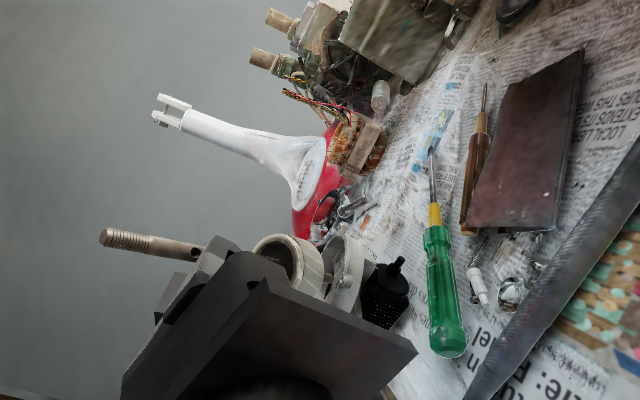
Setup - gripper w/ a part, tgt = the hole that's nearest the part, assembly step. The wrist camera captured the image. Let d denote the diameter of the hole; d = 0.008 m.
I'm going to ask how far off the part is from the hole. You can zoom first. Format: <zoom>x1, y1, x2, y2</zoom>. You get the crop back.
<zoom>260, 230, 360, 330</zoom>
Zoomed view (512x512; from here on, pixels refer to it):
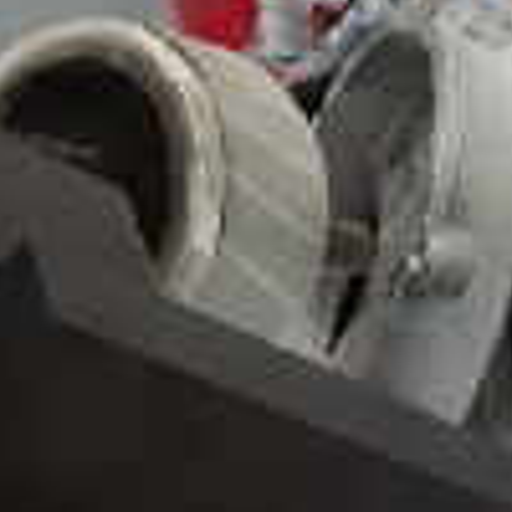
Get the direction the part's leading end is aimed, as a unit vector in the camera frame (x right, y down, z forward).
[0.55, 0.28, 0.79]
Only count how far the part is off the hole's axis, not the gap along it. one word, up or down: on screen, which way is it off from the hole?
up
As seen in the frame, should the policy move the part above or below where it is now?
Below
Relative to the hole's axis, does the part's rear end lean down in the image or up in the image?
Down
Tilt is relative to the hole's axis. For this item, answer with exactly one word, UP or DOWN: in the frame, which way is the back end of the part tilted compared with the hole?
DOWN
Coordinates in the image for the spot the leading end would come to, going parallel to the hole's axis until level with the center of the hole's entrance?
(402, 267)
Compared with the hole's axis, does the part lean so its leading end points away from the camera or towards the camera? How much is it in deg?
41° away
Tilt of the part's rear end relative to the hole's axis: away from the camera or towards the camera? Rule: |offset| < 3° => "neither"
Towards
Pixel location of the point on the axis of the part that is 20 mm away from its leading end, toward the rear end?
(280, 236)
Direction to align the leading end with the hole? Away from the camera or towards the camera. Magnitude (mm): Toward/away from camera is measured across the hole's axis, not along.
Hard to tell from this view: probably between 5 mm towards and 6 mm away. I'd look again from closer, or from another side.
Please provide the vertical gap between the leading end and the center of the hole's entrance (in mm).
8
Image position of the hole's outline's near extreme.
(407, 283)
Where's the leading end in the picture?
(354, 250)
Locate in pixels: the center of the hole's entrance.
(398, 280)
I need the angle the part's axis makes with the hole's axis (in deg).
41
